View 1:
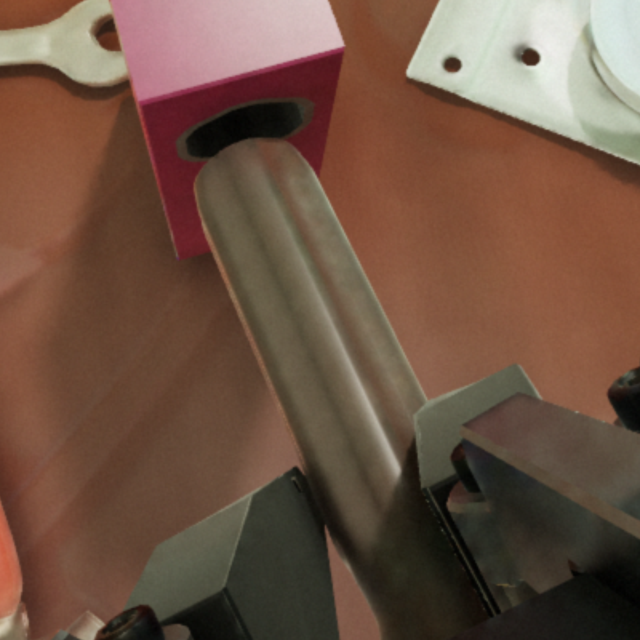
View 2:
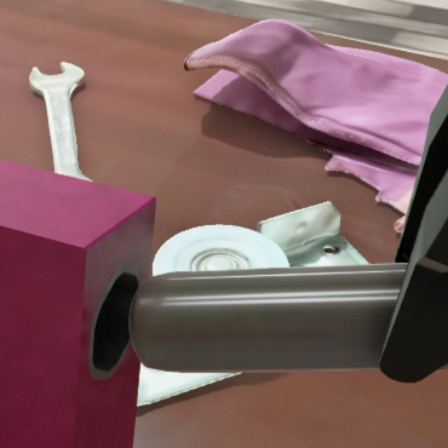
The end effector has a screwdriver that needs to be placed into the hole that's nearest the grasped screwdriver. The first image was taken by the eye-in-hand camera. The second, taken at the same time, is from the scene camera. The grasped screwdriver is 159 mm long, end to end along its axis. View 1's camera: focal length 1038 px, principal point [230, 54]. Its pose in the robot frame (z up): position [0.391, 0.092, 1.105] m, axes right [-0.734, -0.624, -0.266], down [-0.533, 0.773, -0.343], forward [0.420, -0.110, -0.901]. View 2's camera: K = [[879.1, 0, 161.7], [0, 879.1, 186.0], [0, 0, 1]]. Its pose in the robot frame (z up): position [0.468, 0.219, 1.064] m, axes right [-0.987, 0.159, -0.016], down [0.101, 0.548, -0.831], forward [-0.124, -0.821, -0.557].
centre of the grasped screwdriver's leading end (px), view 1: [240, 162]
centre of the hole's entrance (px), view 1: [245, 130]
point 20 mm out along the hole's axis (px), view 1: [279, 240]
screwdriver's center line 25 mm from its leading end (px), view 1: [296, 286]
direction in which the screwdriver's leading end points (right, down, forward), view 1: [-0.34, -0.69, 0.64]
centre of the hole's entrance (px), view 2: [116, 322]
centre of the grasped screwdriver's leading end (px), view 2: [138, 323]
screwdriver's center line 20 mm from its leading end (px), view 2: [233, 321]
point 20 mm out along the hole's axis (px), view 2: [205, 348]
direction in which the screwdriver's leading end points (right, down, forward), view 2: [-0.93, 0.08, 0.35]
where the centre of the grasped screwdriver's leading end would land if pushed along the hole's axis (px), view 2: [111, 315]
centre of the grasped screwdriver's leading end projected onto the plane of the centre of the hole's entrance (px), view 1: [230, 129]

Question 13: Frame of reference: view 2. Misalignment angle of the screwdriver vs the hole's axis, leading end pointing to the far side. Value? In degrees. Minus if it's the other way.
4

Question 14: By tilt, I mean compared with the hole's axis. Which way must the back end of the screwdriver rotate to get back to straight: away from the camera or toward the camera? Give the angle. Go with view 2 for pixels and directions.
Away from the camera, 4°

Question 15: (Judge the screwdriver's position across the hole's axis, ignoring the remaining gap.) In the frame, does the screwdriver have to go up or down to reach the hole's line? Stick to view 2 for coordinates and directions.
It has to go down in the frame.

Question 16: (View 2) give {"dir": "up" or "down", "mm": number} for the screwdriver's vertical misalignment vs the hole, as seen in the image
{"dir": "up", "mm": 0.9}

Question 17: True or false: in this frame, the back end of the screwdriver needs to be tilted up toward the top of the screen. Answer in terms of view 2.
False

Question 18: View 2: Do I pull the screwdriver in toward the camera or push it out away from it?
Push it out away from the camera, 3.7 mm.

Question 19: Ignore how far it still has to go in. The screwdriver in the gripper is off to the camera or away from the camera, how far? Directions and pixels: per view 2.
To the camera, 3.7 mm.
